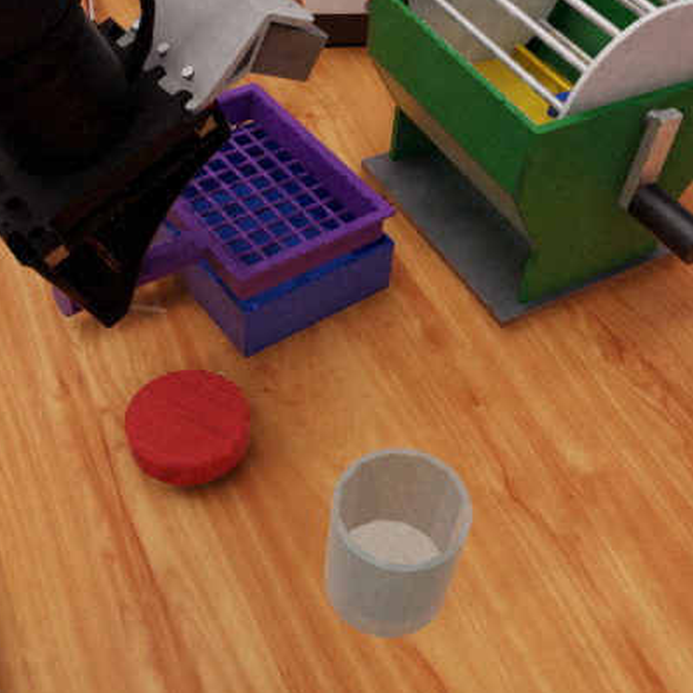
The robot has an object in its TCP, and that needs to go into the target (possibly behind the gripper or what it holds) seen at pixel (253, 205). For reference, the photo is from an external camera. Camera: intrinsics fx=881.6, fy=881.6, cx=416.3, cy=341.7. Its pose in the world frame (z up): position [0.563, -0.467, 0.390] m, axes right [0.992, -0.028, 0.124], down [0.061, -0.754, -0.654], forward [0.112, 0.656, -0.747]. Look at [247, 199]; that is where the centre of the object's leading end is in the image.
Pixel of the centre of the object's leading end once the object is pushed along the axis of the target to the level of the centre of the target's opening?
[247, 211]
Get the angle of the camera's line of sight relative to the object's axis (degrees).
49
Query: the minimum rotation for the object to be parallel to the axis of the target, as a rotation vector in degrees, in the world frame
[0, -1, 0]
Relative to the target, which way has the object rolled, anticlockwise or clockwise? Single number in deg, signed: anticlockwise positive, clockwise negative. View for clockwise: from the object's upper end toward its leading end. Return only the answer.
0
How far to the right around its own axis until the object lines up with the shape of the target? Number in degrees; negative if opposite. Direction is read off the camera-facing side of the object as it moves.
0
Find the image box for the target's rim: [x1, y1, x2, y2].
[121, 121, 389, 308]
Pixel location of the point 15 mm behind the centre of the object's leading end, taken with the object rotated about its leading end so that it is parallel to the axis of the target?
[247, 179]
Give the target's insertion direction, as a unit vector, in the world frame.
[0.00, 0.00, -1.00]
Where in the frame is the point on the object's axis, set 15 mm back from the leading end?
[247, 179]
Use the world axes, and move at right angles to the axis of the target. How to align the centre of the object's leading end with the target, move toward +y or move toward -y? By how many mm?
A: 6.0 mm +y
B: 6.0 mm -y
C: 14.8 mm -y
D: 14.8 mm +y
A
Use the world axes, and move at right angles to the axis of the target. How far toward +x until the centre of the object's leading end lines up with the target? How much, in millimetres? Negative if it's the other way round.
2.8
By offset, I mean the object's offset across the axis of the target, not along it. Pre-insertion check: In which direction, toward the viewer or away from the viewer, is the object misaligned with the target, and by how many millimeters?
Toward the viewer, 5.6 mm
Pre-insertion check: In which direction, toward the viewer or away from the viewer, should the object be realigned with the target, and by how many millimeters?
Away from the viewer, 5.6 mm
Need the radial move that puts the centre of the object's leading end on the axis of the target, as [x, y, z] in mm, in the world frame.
[2.8, 6.0, 0.0]
